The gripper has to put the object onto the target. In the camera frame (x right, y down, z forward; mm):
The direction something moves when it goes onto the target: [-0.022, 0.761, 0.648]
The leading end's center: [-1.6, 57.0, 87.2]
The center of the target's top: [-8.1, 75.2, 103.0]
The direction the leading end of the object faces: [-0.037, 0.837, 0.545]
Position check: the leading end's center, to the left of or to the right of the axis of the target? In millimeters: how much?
right, 5.9 mm
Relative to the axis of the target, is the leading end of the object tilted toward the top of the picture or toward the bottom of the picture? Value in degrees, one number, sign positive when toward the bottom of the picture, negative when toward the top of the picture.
7
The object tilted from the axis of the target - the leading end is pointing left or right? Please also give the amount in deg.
left, 1°
